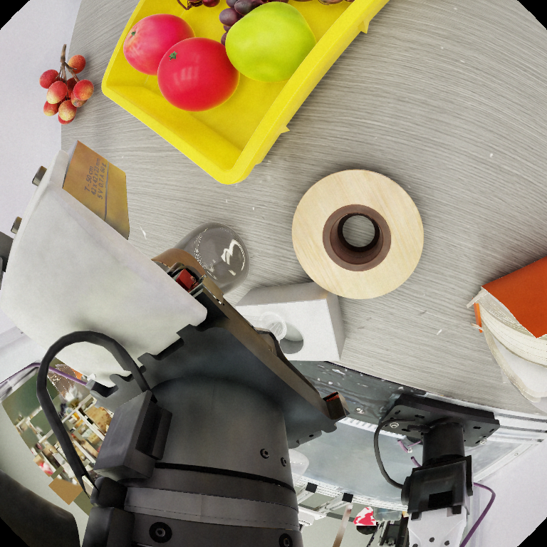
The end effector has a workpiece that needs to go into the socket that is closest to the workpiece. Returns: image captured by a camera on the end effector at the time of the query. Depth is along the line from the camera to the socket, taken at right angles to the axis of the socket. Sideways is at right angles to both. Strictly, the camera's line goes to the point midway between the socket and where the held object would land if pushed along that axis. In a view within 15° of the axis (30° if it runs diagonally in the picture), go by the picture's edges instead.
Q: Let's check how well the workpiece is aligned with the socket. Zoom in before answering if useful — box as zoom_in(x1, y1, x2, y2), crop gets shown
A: zoom_in(220, 230, 340, 350)
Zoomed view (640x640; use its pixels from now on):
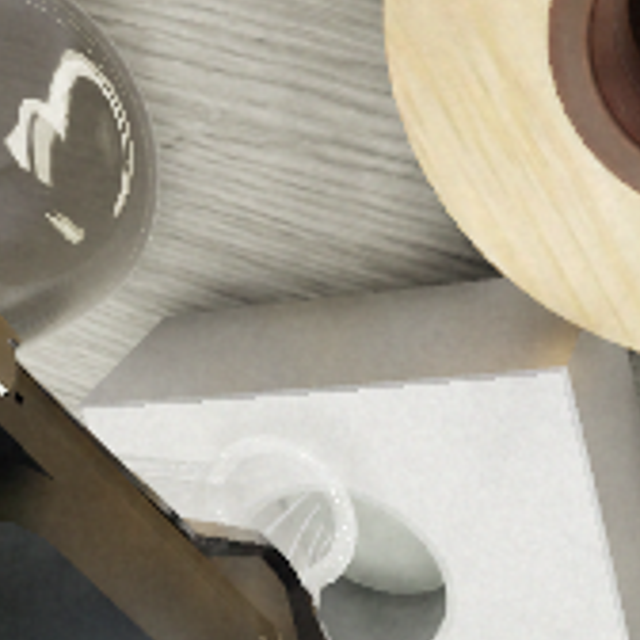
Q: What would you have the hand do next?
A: Swing the workpiece's tail end 10 deg to the right and 5 deg away from the viewer, pivoting on its leading end. Move the workpiece 17.8 mm to the right and 15.7 mm away from the viewer. Then push it straight in.
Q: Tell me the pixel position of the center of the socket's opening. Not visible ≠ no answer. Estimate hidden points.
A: (342, 581)
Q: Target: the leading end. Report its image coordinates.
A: (282, 511)
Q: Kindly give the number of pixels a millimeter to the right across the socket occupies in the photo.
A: 4.8
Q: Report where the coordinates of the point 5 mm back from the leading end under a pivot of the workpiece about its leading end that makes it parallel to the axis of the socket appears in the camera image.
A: (272, 526)
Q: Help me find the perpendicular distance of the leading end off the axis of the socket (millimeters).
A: 23.8 mm
